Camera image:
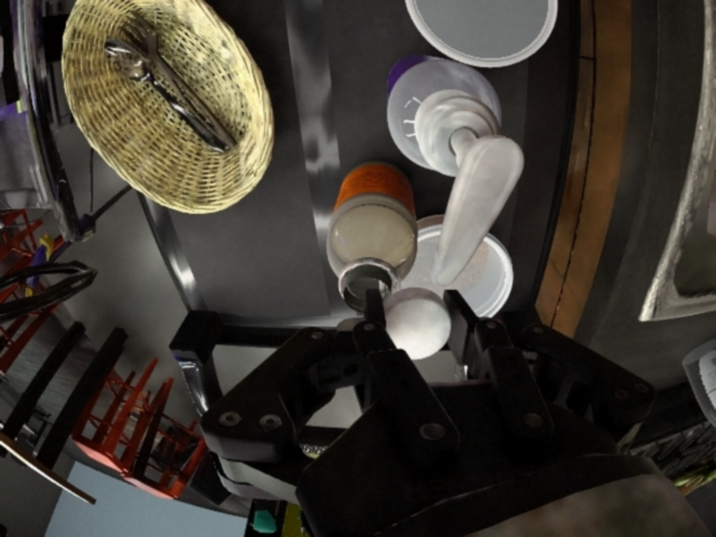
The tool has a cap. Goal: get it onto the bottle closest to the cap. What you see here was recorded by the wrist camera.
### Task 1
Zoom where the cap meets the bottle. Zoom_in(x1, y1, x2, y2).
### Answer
zoom_in(260, 180, 530, 450)
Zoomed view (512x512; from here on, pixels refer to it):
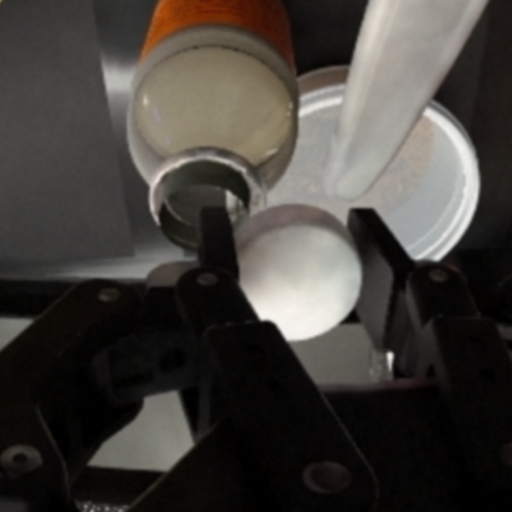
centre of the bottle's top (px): [208, 205]
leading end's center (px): [290, 265]
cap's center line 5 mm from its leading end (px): [292, 276]
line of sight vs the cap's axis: 33°
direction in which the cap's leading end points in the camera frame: [0.02, -0.40, 0.92]
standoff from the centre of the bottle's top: 31 mm
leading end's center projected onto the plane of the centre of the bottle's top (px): [286, 190]
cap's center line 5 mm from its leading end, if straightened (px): [290, 280]
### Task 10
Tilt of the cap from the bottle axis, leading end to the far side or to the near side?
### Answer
far side
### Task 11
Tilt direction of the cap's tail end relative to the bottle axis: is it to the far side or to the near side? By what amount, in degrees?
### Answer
near side, 13°
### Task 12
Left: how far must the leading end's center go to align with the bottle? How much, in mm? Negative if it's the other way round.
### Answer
23
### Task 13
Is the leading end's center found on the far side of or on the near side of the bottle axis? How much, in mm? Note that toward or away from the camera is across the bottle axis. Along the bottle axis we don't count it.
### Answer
near side, 6 mm
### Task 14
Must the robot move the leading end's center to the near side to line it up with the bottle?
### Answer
no
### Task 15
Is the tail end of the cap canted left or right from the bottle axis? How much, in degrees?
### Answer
right, 4°
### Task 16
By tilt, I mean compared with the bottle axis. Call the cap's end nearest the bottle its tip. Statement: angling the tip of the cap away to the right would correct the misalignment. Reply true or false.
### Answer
true
